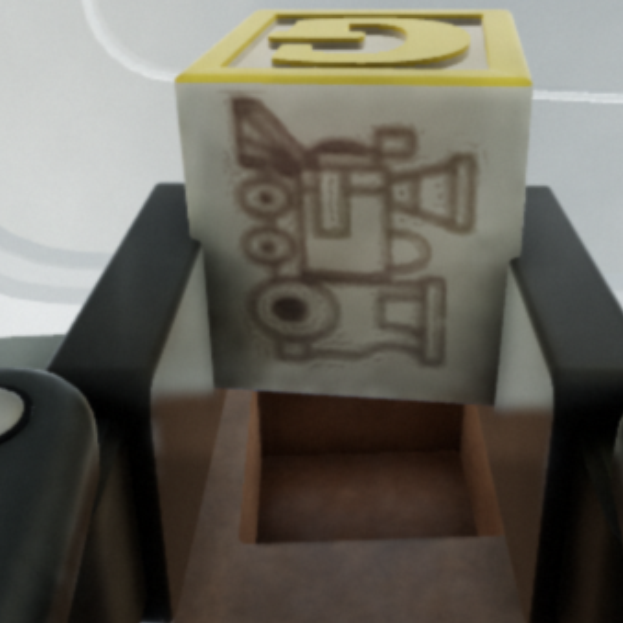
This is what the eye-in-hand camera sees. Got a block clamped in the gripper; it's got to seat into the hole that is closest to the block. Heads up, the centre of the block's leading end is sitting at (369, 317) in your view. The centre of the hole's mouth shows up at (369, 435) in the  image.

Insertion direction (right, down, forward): [0.01, 0.88, 0.48]
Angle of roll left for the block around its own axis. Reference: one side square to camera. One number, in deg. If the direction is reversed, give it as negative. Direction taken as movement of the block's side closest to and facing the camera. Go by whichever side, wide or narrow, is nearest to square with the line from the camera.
6
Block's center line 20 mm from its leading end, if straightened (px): (371, 148)
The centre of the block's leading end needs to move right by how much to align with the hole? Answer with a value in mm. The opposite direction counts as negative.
0
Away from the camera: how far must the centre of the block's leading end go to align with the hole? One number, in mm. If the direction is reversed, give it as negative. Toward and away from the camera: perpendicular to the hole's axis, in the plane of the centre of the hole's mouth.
1
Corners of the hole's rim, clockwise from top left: (254, 358), (468, 352), (518, 535), (238, 544)
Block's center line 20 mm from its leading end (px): (367, 143)
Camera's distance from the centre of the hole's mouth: 10.1 cm
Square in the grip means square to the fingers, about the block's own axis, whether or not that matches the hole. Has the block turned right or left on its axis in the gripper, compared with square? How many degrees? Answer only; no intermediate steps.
7 degrees left
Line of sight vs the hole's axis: 46 degrees
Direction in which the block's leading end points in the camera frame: [0.02, 0.91, 0.42]
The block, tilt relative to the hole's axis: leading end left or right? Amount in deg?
1 degree right
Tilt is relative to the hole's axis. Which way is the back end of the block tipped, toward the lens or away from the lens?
Away from the lens
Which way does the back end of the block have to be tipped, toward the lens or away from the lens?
Toward the lens
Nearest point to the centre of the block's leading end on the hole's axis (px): (371, 314)
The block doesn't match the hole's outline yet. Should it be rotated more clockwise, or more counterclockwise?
It should be rotated more counterclockwise.
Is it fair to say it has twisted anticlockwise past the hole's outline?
No
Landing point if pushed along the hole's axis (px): (367, 438)
